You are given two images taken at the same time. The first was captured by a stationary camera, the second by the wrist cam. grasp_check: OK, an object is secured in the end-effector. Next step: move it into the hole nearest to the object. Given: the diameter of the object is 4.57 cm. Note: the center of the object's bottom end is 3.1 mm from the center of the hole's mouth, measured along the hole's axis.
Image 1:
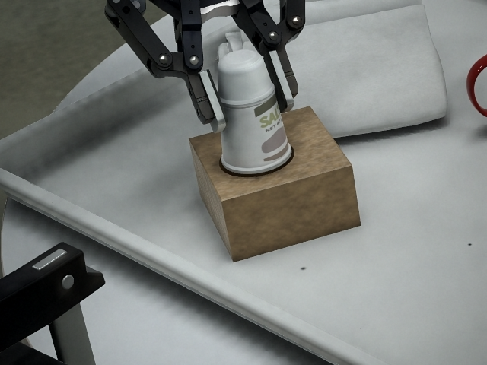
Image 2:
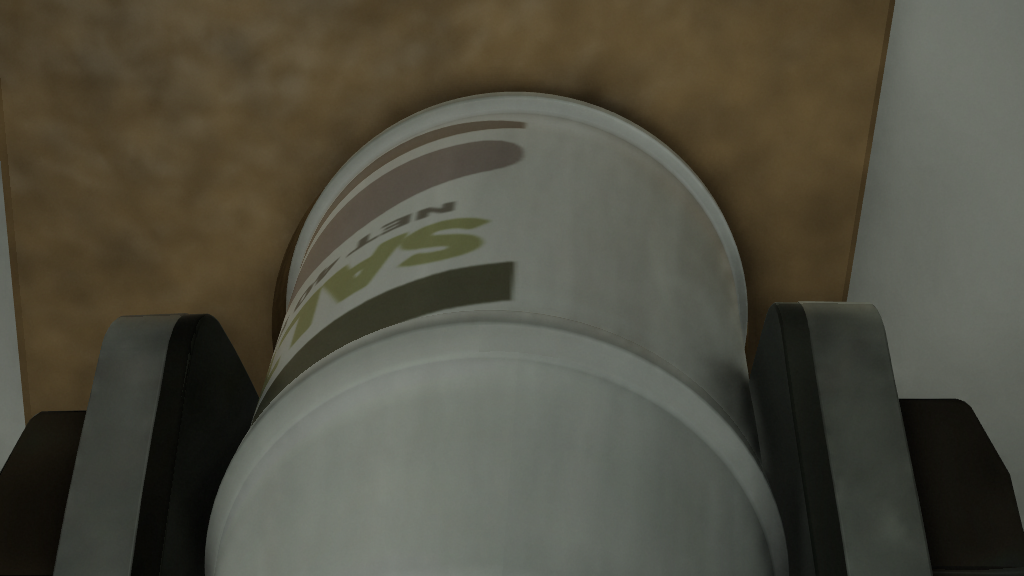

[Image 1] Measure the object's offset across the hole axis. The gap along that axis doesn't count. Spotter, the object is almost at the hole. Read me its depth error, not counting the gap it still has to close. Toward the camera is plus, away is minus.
+4.4 mm
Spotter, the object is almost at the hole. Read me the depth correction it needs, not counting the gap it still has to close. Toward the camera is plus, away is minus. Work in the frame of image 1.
-4.4 mm
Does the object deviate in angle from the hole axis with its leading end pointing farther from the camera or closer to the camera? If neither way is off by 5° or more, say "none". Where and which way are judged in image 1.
none
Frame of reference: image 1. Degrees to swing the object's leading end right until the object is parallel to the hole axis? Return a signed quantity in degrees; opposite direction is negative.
0
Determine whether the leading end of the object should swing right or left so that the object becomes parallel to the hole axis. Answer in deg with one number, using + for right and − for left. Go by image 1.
0
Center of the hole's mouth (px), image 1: x=256, y=157
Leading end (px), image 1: x=256, y=156
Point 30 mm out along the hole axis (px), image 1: x=249, y=117
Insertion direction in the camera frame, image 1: [0.16, 0.85, 0.49]
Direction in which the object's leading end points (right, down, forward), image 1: [0.16, 0.86, 0.49]
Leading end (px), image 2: x=516, y=315
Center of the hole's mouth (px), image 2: x=508, y=342
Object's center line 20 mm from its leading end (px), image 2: x=509, y=401
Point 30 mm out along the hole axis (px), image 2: x=498, y=486
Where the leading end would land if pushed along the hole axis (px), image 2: x=516, y=304
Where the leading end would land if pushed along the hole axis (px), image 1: x=257, y=160
